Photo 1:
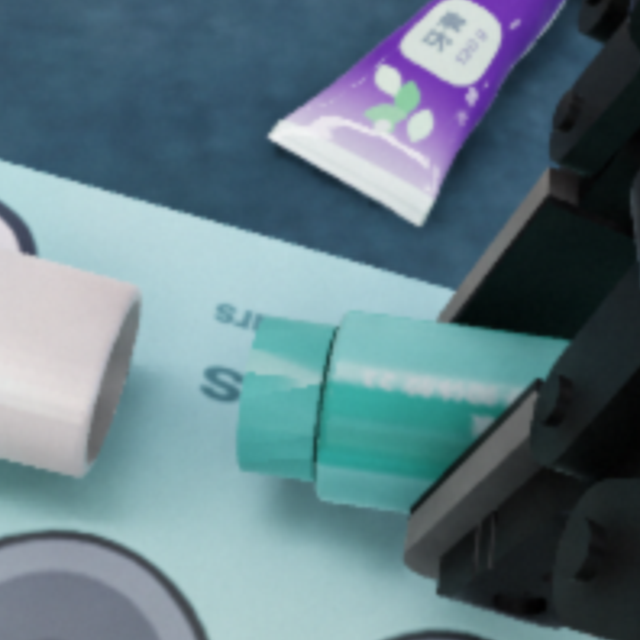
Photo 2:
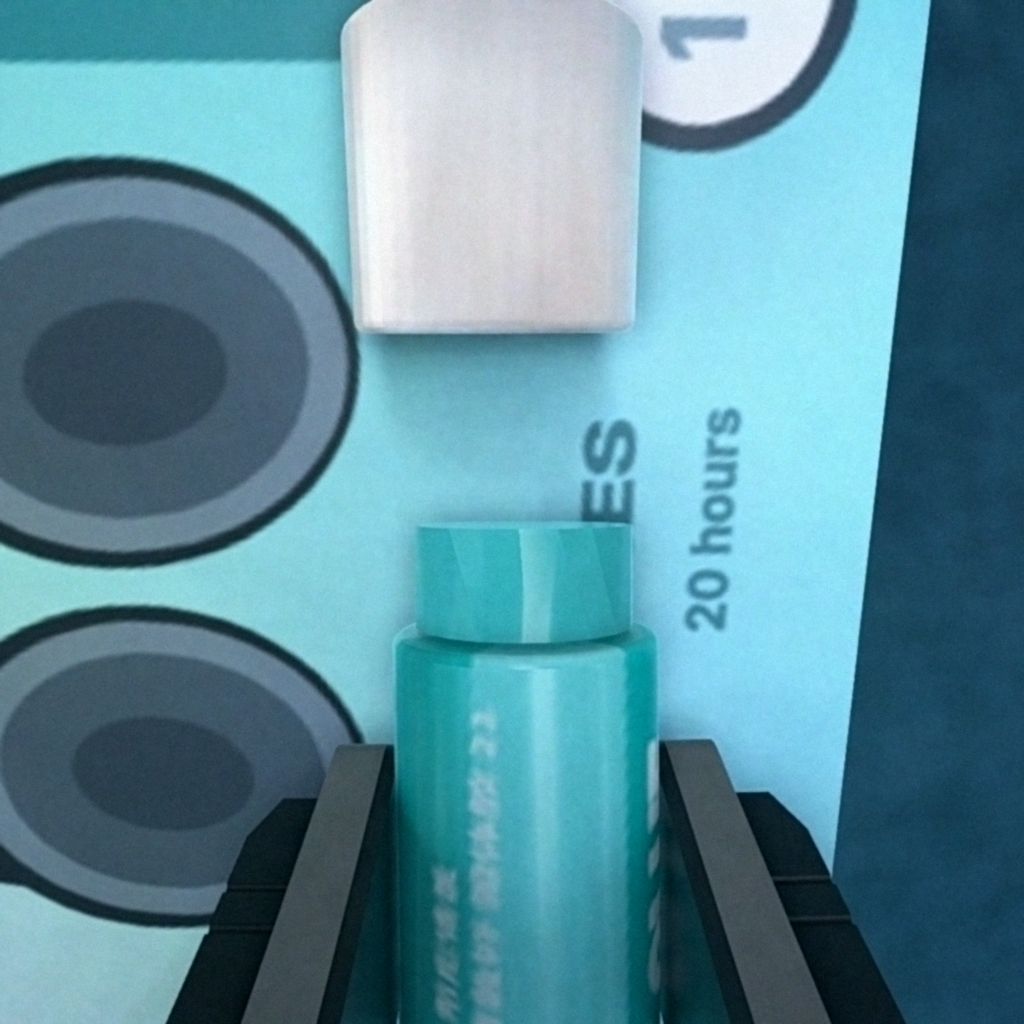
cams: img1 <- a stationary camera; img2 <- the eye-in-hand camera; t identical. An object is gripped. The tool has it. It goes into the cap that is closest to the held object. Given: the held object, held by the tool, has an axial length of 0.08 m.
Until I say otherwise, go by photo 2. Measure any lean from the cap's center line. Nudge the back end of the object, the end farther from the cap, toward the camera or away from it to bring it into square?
Away from it

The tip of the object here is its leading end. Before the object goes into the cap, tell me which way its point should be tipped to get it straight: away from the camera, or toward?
Toward

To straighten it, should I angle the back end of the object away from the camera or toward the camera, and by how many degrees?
Away from the camera, 12 degrees

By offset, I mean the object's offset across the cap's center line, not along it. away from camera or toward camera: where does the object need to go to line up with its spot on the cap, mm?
away from camera, 1.9 mm

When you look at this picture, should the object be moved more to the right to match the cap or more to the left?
left

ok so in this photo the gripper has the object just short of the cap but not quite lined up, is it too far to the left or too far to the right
too far to the right

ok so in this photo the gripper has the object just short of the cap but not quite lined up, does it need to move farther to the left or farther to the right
farther to the left
